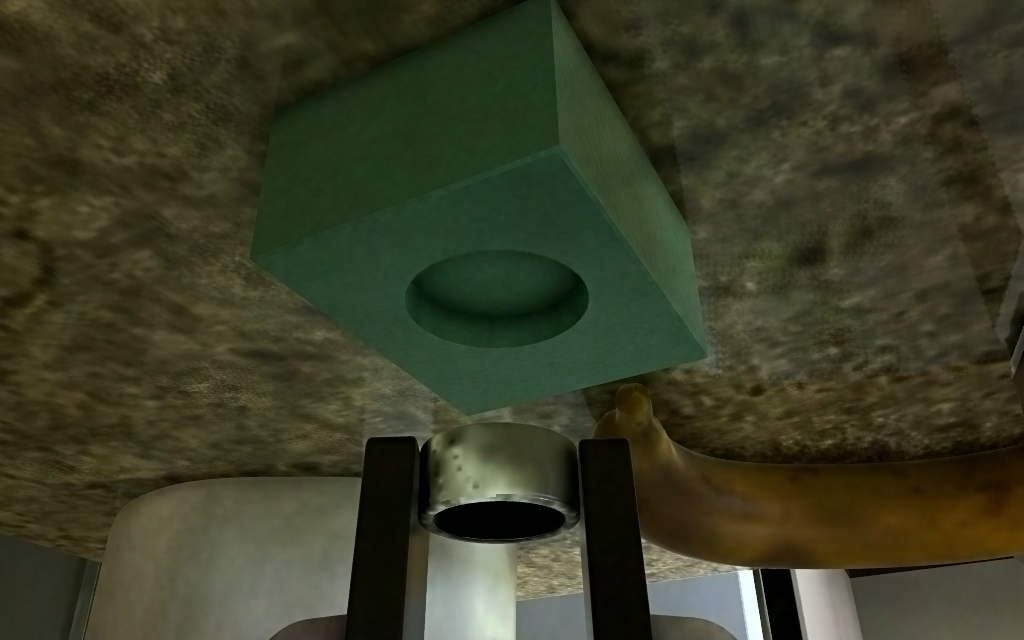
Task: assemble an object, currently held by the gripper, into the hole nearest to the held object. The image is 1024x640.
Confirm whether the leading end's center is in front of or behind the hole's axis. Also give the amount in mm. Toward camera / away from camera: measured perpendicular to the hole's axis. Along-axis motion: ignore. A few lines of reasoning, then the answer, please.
Leading end at [498, 452], hole at [497, 303]
Gap along the axis ≈ 24.0 mm
Pushed straight in, it lands at [497, 317]
Its miss has a component of 14.4 px away from the viewer
Scale that way ≈ 3.19 px/mm
Offset = 14.4 / 3.19 = 4.5 mm
Final answer: 4.5 mm behind
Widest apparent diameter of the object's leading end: 157 px
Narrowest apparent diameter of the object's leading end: 57 px
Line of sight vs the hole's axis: 58°
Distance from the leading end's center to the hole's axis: 4.5 mm
